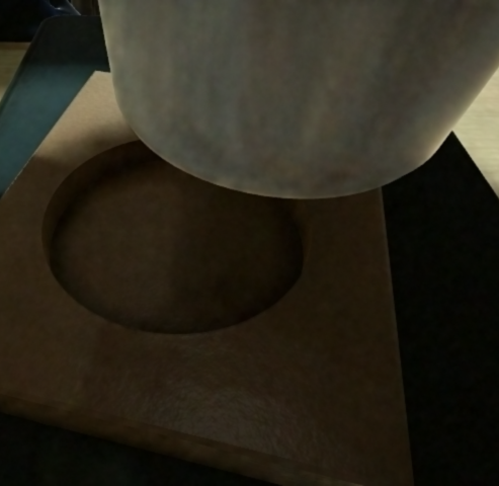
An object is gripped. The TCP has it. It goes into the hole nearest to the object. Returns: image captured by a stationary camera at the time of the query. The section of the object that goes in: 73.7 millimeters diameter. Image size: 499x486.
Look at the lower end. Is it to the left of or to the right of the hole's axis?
Right
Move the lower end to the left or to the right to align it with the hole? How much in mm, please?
Left, 21 mm
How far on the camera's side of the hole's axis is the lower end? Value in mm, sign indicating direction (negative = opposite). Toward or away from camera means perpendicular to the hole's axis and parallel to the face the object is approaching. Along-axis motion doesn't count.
-8
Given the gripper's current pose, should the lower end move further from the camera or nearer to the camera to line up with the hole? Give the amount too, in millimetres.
Nearer, 8 mm
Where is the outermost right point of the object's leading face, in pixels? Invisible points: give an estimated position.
(427, 112)
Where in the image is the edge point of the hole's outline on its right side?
(311, 228)
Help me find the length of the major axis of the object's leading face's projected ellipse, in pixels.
312 px
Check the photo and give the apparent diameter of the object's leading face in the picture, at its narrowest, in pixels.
168 px
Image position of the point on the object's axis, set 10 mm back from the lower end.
(281, 55)
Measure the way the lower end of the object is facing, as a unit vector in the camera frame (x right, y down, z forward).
[-0.03, 0.65, 0.76]
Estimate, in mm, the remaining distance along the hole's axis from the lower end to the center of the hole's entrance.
34 mm
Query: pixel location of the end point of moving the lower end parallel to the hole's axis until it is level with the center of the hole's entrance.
(251, 203)
